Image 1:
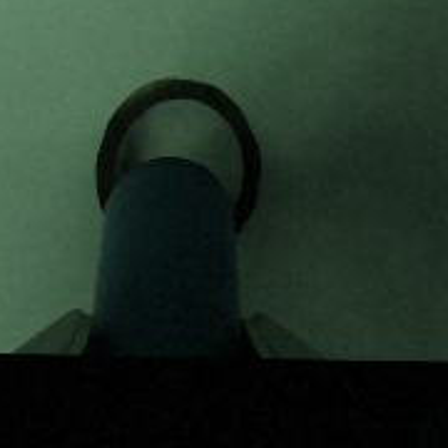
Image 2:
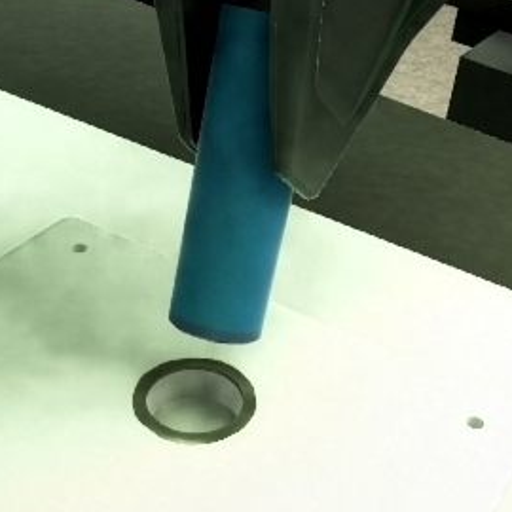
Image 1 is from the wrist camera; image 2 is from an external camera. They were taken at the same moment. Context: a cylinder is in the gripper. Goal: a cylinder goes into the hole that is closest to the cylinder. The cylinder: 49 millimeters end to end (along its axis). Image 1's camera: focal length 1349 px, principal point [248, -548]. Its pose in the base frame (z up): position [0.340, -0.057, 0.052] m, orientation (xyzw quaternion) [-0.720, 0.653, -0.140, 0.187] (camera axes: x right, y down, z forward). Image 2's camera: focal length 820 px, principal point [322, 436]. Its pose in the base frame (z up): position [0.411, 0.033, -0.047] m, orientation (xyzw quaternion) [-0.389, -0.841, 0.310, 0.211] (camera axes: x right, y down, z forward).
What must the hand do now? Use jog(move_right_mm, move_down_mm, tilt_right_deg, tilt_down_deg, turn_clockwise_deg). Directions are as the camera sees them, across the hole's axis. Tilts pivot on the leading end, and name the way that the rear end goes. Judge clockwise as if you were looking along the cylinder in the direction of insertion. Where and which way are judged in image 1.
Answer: jog(0.0, -5.4, -5, -23, 0)

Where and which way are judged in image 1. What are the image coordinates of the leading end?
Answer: [168, 222]

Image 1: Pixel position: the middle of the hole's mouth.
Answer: [178, 170]

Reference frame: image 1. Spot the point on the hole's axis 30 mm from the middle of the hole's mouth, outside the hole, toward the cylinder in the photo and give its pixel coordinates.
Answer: [155, 176]

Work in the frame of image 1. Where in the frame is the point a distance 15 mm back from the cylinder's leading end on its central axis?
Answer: [167, 289]

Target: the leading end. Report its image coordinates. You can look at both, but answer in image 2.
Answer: [214, 328]

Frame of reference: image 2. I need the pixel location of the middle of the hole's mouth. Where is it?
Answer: [195, 398]

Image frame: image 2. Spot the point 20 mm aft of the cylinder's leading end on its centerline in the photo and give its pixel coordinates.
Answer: [237, 211]

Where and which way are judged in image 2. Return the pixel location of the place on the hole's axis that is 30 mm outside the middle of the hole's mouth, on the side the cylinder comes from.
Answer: [195, 255]

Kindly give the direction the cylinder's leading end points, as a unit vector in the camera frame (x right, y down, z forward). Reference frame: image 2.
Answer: [-0.24, 0.89, 0.39]

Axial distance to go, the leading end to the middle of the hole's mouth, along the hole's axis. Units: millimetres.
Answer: 12.5 mm

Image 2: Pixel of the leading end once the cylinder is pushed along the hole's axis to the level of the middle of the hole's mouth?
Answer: [213, 381]

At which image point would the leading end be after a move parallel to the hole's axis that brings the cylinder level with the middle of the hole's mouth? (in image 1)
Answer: [177, 217]

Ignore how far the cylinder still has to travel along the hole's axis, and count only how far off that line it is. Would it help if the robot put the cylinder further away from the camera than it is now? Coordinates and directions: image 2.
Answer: No
